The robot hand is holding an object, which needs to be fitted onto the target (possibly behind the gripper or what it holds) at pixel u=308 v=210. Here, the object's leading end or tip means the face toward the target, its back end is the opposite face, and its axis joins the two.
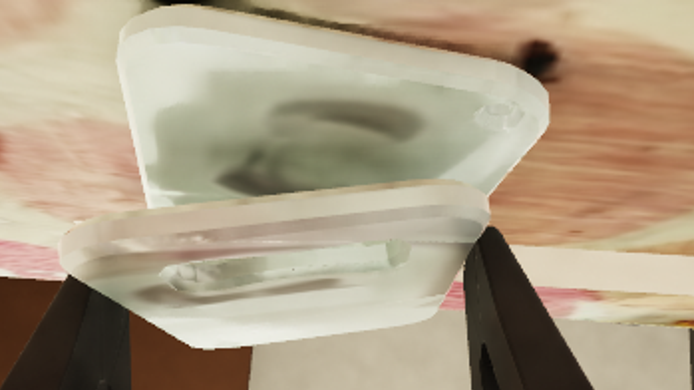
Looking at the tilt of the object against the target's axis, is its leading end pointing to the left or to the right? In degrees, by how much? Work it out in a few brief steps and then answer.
Leading end at (300, 274)
10 mm back along its center line: (307, 337)
If it were straight, that would be at (294, 337)
The difference has a component of 13.2 px to the right
At about 6.6 px/mm, that's 13.2 / 6.6 = 2.0 mm
Its back end leans asin(2.0 / 10) = 12° that way, so its leading end points to the left
Final answer: left, 12 degrees

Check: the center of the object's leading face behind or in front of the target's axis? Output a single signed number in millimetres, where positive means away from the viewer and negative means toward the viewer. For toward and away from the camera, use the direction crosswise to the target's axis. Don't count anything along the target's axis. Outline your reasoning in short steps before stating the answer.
Leading end at (300, 274), target at (308, 210)
Gap along the axis ≈ 8.4 mm
Pushed straight on, it lands at (305, 223)
Its miss has a component of 13.4 px away from the viewer
Scale that way ≈ 2.17 px/mm
Offset = 13.4 / 2.17 = 6.2 mm
Final answer: 6.2

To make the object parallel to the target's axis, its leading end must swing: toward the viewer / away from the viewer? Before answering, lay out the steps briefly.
Leading end at (300, 274)
10 mm back along its center line: (307, 337)
If it were straight, that would be at (294, 337)
The difference has a component of 0.7 px away from the viewer
At about 1.27 px/mm, that's 0.7 / 1.27 = 0.6 mm
Its back end leans asin(0.6 / 10) = 3° that way, so its leading end points toward the viewer
Final answer: away

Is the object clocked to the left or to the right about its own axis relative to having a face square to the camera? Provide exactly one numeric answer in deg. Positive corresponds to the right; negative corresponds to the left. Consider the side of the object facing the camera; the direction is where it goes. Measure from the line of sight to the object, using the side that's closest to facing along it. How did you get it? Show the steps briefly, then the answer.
Across its leading end, its midline runs from (139, 293) to (454, 255)
Square to the camera, that would run from (137, 292) to (453, 257)
So it's rolled about 3° to the left
Final answer: -3

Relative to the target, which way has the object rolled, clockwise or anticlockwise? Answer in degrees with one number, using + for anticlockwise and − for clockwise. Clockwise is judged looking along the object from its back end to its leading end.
9

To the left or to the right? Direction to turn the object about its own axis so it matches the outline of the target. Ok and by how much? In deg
right, 9 degrees
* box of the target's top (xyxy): [94, 30, 573, 293]
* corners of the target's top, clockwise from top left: (94, 30), (573, 112), (408, 293), (158, 266)
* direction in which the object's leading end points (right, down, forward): [-0.14, -0.97, 0.18]
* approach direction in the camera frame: [0.05, -0.96, 0.27]
